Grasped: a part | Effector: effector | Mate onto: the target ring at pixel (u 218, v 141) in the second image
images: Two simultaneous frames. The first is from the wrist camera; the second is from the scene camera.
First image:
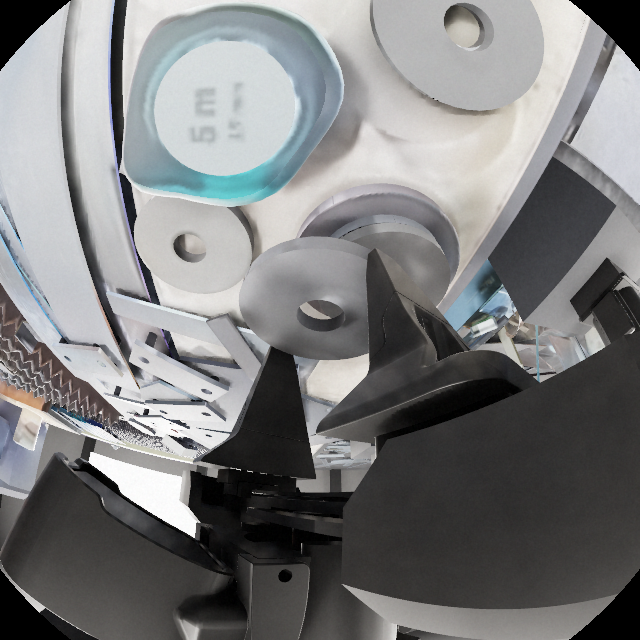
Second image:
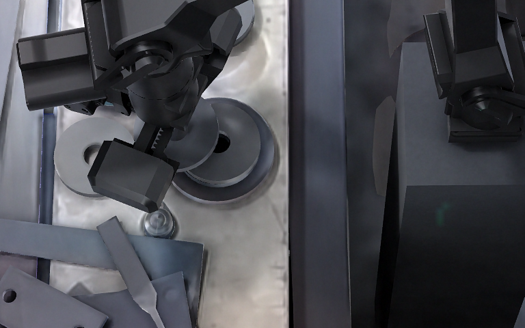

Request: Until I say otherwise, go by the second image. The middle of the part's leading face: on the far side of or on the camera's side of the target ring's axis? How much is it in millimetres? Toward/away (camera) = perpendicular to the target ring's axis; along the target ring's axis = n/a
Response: 6.7 mm to the far side

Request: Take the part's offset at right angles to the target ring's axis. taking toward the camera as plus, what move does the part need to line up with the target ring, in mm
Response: +6.7 mm

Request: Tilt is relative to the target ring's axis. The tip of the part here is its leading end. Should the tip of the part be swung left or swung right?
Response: It should be swung left.

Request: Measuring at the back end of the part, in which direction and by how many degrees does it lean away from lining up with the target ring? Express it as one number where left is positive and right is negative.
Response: +5°
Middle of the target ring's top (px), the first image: (385, 289)
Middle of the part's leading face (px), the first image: (322, 304)
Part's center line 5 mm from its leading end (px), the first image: (321, 312)
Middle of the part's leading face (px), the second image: (176, 132)
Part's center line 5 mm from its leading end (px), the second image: (176, 130)
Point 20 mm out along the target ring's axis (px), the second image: (217, 133)
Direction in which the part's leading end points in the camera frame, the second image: [0.11, 0.35, 0.93]
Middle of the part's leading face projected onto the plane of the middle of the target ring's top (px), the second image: (178, 140)
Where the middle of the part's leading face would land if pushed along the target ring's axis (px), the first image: (321, 277)
